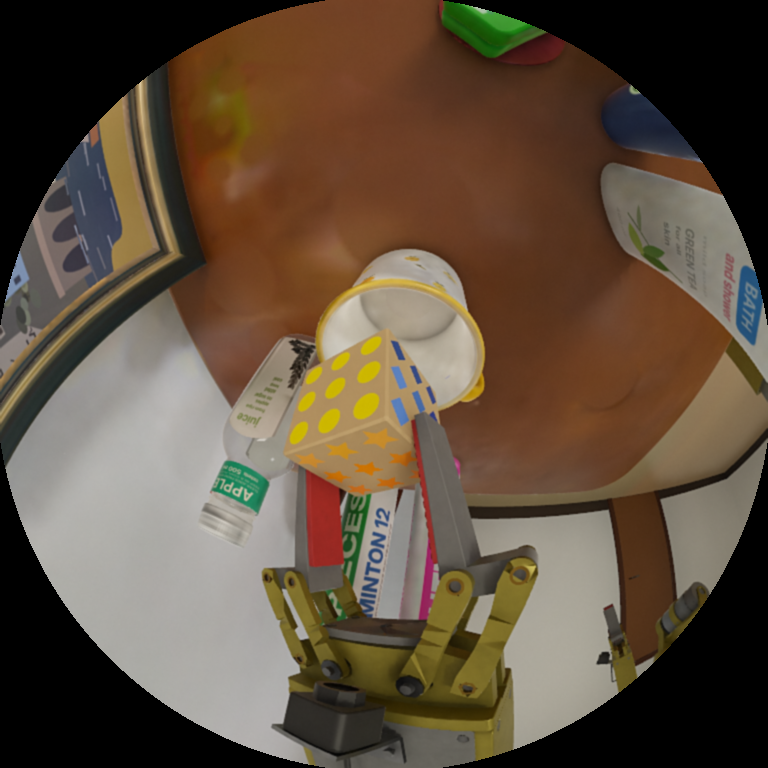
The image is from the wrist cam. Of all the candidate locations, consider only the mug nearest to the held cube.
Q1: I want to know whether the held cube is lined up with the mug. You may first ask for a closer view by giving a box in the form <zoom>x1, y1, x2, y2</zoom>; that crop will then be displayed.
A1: <zoom>190, 220, 510, 540</zoom>
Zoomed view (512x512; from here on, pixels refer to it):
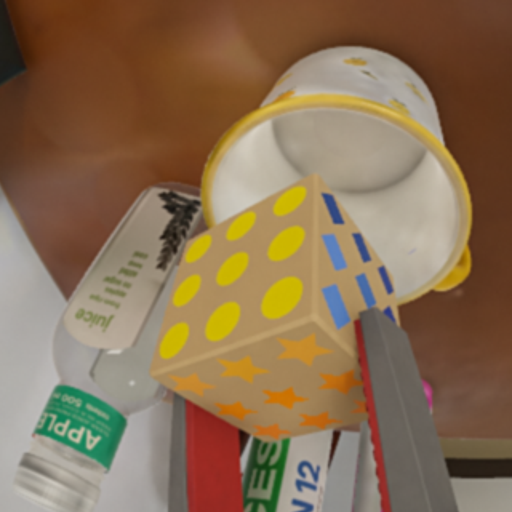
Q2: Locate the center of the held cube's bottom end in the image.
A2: (292, 258)
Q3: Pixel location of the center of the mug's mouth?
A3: (331, 225)
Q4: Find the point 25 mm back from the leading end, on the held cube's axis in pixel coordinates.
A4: (288, 313)
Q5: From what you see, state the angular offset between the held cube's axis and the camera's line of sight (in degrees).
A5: 45 degrees
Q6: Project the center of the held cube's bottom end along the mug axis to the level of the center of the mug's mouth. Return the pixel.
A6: (298, 234)
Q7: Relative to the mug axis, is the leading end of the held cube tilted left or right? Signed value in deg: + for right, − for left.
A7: -8
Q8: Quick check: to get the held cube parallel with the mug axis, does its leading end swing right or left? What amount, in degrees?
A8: Right, 8 degrees
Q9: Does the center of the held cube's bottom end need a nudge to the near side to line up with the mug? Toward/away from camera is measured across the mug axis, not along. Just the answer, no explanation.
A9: Yes
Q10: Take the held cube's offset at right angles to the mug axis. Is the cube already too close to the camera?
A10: No
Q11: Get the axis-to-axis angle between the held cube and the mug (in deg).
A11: 8 degrees
